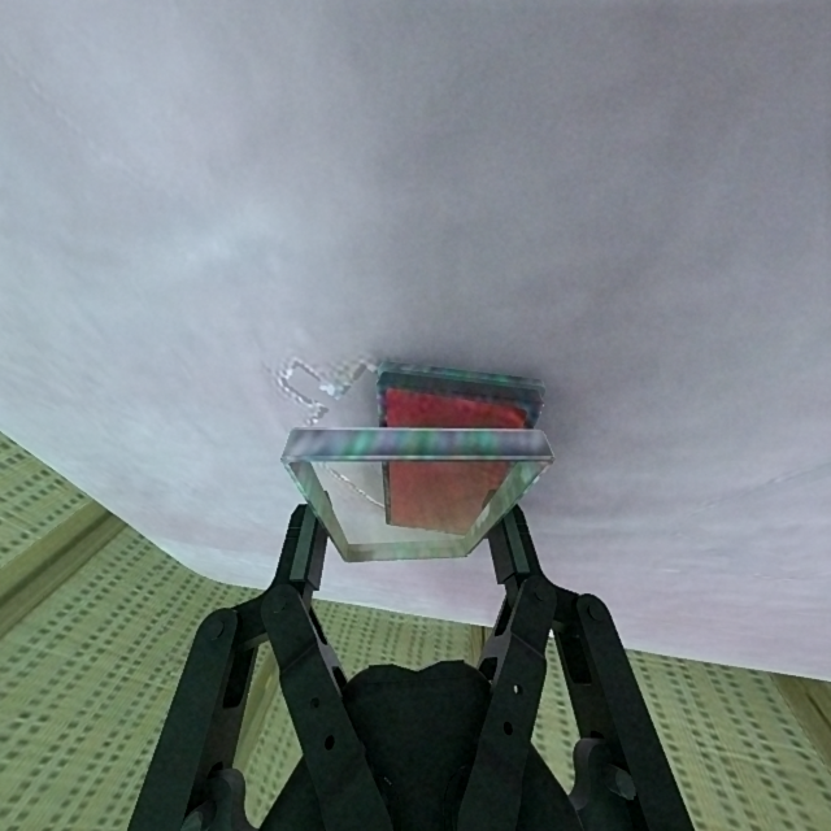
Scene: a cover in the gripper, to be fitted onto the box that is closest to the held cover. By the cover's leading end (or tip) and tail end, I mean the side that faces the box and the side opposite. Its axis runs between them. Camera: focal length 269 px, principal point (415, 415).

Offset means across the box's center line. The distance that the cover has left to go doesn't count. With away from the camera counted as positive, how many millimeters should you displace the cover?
9 mm

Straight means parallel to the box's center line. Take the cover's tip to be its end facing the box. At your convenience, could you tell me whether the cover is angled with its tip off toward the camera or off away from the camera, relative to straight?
Toward

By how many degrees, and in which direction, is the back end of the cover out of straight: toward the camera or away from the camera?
12°, away from the camera

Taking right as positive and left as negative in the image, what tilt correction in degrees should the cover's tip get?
13°

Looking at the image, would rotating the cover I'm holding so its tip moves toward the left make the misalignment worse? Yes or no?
Yes

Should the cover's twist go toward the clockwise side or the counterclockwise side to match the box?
counterclockwise

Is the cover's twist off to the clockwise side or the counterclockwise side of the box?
clockwise

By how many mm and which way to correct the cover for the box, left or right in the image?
15 mm right
